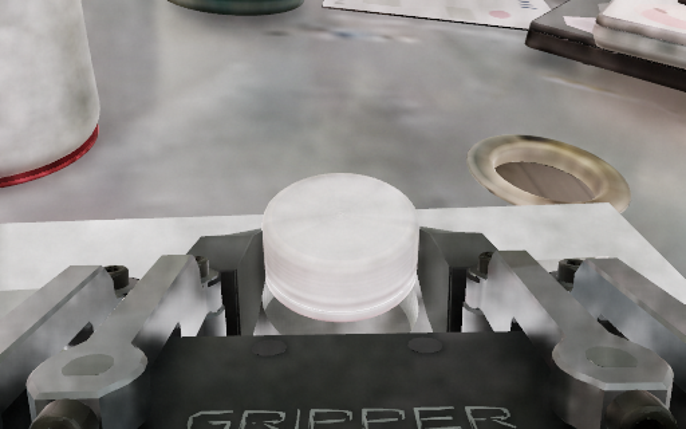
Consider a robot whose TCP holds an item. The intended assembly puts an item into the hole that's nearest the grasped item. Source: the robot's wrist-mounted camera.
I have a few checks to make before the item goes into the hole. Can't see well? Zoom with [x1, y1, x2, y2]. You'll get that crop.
[240, 159, 510, 429]
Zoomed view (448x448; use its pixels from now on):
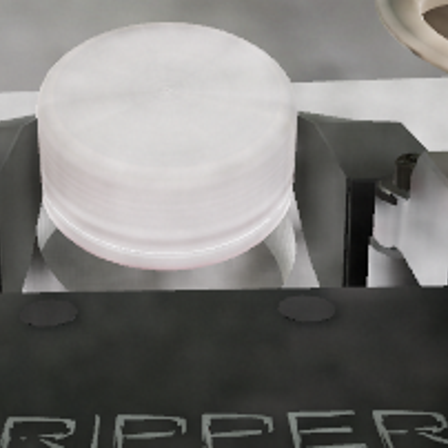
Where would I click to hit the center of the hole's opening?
(167, 228)
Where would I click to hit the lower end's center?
(166, 176)
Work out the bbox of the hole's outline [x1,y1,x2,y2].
[38, 148, 294, 328]
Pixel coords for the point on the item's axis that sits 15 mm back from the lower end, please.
(166, 107)
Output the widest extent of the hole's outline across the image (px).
259 px
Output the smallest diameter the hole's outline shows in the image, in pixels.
178 px
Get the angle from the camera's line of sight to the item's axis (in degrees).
47°
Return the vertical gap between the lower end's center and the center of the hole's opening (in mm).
6.5 mm
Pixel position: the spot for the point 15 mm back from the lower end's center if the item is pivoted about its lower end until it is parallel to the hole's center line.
(175, 104)
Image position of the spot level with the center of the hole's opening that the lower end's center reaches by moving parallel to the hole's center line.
(163, 205)
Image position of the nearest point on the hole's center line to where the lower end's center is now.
(171, 199)
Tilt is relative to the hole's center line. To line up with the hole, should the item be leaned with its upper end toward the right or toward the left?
Its upper end should be leaned toward the right.
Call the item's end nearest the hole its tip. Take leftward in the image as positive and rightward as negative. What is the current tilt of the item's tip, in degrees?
-5°
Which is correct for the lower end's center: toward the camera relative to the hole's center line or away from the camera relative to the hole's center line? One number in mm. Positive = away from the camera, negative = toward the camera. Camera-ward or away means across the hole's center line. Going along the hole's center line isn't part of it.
5.8
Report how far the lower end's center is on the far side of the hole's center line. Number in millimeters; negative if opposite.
5.8
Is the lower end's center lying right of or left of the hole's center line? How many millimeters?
Left, 1.2 mm
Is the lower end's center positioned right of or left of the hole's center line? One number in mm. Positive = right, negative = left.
-1.2
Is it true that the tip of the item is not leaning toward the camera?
Yes
